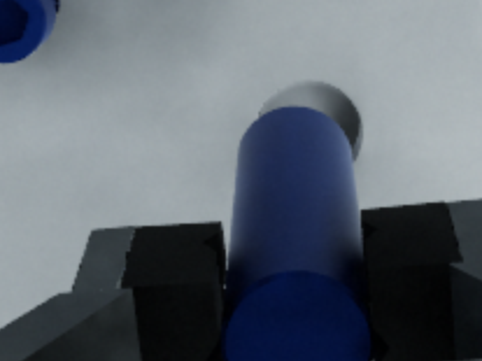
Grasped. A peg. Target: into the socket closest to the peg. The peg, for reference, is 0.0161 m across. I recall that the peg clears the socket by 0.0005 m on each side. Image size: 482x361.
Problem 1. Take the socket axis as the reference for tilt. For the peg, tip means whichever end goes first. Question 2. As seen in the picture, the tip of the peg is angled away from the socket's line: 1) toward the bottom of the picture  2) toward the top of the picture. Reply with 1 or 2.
2
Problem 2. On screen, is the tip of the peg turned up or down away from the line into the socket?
up
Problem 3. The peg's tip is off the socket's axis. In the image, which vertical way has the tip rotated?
Up
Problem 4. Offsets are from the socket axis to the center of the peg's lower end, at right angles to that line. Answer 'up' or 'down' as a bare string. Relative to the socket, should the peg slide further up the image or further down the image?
down
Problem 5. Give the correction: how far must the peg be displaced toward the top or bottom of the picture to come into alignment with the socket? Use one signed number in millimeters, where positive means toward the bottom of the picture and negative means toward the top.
+3.2 mm
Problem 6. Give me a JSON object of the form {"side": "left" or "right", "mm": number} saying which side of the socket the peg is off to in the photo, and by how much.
{"side": "left", "mm": 2.1}
